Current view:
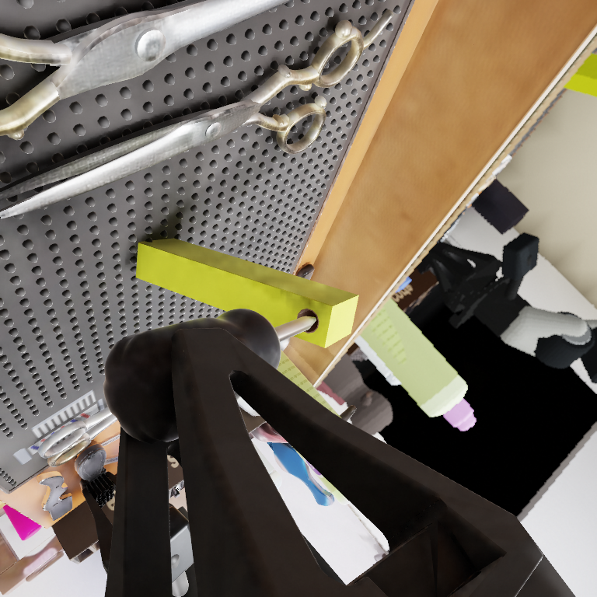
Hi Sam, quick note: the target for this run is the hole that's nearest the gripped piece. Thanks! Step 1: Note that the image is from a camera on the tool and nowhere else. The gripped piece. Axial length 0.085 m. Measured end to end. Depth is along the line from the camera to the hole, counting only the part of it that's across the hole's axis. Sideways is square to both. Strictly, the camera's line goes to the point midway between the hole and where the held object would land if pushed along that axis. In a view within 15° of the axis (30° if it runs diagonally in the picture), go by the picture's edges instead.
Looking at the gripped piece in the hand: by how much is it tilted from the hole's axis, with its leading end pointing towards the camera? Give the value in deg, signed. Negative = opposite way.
-0.7
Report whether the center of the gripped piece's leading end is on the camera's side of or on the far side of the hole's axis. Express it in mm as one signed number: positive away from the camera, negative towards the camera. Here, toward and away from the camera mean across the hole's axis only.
-4.1
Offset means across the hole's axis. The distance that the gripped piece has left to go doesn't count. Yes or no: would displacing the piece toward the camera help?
No
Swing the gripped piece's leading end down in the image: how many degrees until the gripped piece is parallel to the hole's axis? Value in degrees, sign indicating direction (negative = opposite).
-0.8
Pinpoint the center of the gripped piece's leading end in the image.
(314, 319)
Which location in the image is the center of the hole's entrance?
(307, 320)
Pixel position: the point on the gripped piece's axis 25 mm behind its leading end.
(277, 334)
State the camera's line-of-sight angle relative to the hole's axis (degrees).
31.7
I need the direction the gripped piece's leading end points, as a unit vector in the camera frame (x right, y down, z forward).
[0.49, -0.16, 0.86]
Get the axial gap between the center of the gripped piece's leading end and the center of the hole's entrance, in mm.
1.7
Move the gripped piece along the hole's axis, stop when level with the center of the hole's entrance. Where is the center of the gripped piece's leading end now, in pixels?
(317, 318)
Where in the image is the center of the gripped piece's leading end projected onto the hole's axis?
(305, 321)
